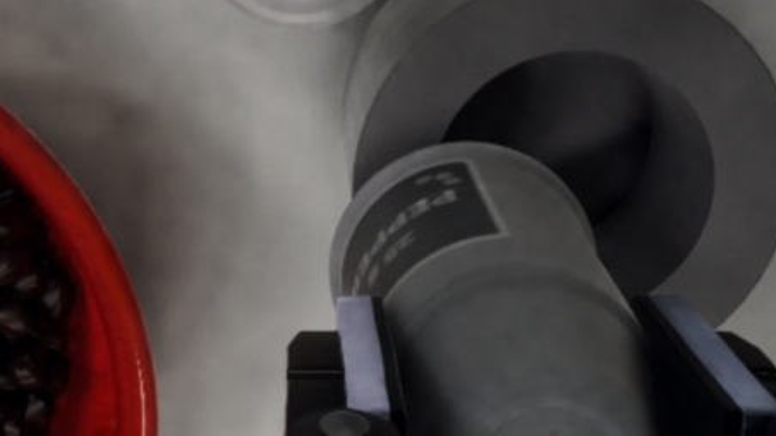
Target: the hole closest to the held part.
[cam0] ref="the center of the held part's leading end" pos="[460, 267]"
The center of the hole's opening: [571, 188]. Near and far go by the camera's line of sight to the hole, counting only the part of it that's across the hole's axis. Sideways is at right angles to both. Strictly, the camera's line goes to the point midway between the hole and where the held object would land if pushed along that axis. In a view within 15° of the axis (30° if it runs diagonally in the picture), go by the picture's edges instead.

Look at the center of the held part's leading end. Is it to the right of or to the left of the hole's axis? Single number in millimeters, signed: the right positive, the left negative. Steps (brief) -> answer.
Leading end at [460, 267], hole at [571, 188]
Gap along the axis ≈ 5.2 mm
Pushed straight in, it lands at [456, 257]
Its miss has a component of 134.1 px to the left
Scale that way ≈ 5.63 px/mm
Offset = 134.1 / 5.63 = 23.8 mm
Answer: -23.8
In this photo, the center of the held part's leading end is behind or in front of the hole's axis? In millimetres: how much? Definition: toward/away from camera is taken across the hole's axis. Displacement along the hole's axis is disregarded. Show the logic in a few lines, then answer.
Leading end at [460, 267], hole at [571, 188]
Gap along the axis ≈ 5.2 mm
Pushed straight in, it lands at [456, 257]
Its miss has a component of 8.7 px away from the viewer
Scale that way ≈ 5.24 px/mm
Offset = 8.7 / 5.24 = 1.7 mm
Answer: behind, 1.7 mm
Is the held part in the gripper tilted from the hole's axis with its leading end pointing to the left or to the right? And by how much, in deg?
left, 1 degree
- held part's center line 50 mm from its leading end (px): [515, 396]
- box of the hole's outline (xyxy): [431, 51, 714, 316]
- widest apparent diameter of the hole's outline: 287 px
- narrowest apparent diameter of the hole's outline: 263 px
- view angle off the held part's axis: 22 degrees
